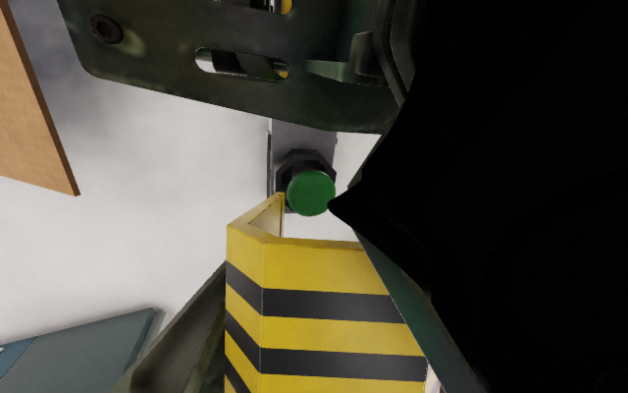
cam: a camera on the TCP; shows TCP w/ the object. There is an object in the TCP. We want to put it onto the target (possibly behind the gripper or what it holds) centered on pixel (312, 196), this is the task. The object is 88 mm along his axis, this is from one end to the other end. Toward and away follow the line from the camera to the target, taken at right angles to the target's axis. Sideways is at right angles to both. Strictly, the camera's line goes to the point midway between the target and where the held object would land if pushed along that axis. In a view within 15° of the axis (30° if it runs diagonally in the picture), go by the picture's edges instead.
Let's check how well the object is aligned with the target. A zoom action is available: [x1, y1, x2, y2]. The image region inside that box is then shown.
[150, 23, 520, 393]
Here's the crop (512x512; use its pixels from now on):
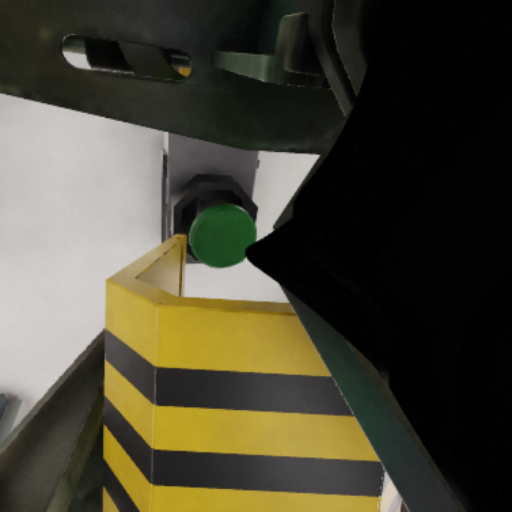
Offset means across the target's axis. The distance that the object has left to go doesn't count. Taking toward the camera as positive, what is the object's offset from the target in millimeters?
-17.6 mm
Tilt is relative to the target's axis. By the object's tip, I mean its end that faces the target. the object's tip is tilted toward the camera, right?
no
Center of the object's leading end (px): (240, 294)
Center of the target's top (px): (225, 240)
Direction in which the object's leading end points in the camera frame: [0.00, -0.13, 0.99]
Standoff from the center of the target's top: 18.1 mm
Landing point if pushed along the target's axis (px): (229, 273)
